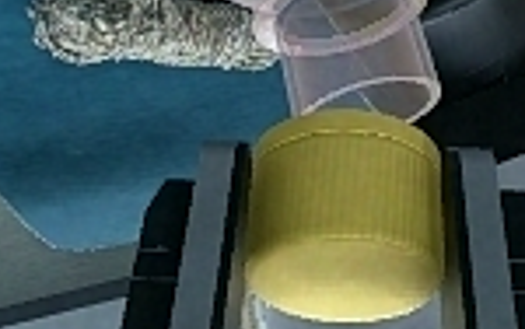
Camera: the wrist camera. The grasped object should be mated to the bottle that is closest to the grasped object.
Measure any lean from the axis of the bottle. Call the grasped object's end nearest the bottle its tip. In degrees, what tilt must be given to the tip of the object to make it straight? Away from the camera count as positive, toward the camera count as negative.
-14°

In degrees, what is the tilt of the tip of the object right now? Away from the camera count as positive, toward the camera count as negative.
+14°

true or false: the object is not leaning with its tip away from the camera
false

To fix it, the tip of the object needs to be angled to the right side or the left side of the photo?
It needs to be angled to the left side.

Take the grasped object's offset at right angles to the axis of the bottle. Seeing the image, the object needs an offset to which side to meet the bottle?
The right

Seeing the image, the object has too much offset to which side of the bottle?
The left

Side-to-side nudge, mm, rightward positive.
6 mm
